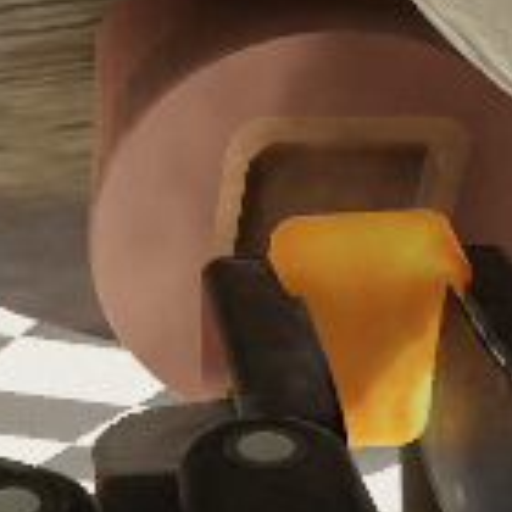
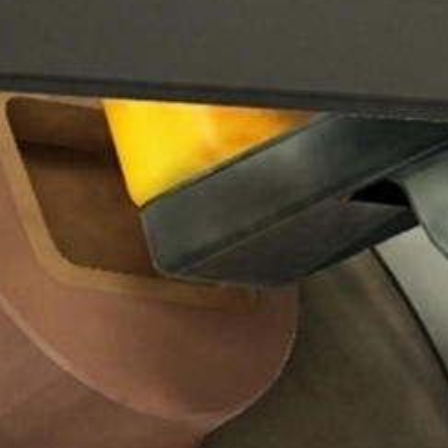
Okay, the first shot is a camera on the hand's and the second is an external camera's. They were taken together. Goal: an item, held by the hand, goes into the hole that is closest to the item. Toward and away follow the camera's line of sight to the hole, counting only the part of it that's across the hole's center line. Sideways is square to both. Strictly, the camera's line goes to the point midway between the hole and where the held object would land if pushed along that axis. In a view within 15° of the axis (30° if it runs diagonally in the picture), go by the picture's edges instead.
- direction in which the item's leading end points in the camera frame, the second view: [-0.64, 0.41, 0.65]
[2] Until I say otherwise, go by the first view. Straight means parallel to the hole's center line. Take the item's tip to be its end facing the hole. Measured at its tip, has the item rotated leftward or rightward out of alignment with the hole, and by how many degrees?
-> Leftward, 4°
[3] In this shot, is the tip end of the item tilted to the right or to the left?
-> It's tilted to the left.
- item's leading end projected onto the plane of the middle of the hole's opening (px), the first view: (334, 243)
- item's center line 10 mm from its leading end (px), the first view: (360, 359)
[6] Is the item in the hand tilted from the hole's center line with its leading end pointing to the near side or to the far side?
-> near side
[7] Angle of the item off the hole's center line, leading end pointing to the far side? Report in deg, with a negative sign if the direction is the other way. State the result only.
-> -5
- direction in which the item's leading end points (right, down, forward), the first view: [-0.04, -0.60, 0.80]
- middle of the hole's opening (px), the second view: (118, 192)
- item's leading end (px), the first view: (342, 293)
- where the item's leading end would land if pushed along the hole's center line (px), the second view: (123, 197)
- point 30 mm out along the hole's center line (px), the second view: (331, 43)
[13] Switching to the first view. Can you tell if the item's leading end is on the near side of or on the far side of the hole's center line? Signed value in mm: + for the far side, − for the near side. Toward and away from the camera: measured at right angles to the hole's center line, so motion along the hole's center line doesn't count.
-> 0
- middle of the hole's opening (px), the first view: (328, 247)
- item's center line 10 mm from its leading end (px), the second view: (255, 111)
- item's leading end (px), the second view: (187, 153)
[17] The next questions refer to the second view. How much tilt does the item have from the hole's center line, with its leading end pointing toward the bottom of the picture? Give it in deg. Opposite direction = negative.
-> -3
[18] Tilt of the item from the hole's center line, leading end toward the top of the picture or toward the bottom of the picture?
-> up
